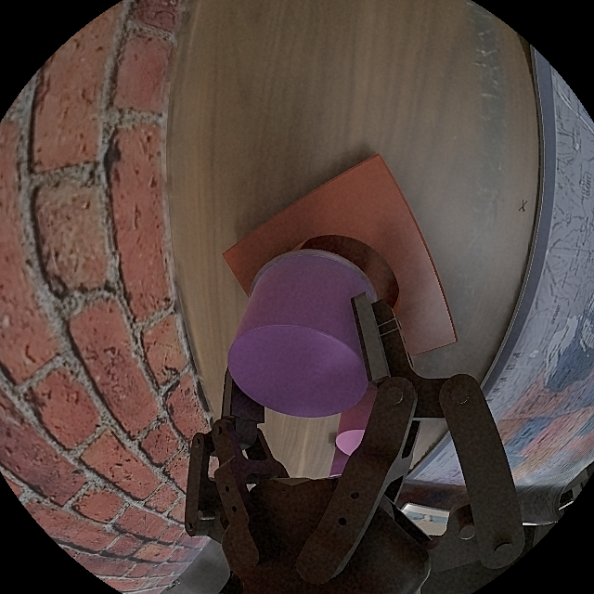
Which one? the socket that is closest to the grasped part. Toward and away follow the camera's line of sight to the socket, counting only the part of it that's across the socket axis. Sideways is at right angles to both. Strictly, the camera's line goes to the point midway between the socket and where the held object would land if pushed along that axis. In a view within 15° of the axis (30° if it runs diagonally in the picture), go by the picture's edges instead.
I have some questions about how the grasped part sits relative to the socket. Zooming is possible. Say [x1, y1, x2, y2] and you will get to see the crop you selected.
[180, 110, 480, 410]
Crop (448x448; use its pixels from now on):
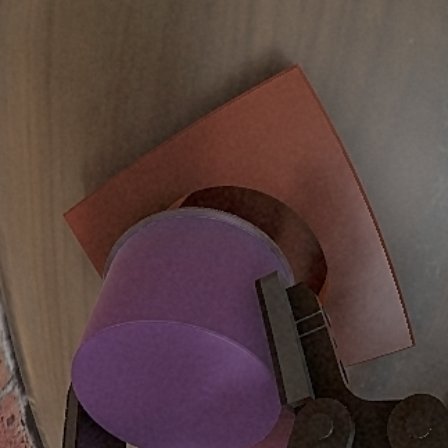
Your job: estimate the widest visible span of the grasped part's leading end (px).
192 px
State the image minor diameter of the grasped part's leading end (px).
159 px
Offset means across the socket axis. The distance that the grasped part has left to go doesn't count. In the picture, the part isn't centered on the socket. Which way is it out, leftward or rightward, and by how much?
Leftward, 8 mm
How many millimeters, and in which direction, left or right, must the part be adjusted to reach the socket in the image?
8 mm, right
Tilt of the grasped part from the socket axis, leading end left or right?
Left
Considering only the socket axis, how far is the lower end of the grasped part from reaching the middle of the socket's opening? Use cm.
1.3 cm
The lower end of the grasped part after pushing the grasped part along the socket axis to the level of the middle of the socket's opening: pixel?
(208, 283)
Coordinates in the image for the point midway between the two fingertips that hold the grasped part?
(178, 336)
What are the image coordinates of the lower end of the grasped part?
(197, 298)
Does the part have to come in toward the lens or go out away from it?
in
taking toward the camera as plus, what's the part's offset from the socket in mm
-7 mm
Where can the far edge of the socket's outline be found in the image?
(191, 341)
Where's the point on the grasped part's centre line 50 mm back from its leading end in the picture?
(173, 398)
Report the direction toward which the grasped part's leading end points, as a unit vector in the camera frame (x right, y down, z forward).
[0.18, -0.52, 0.84]
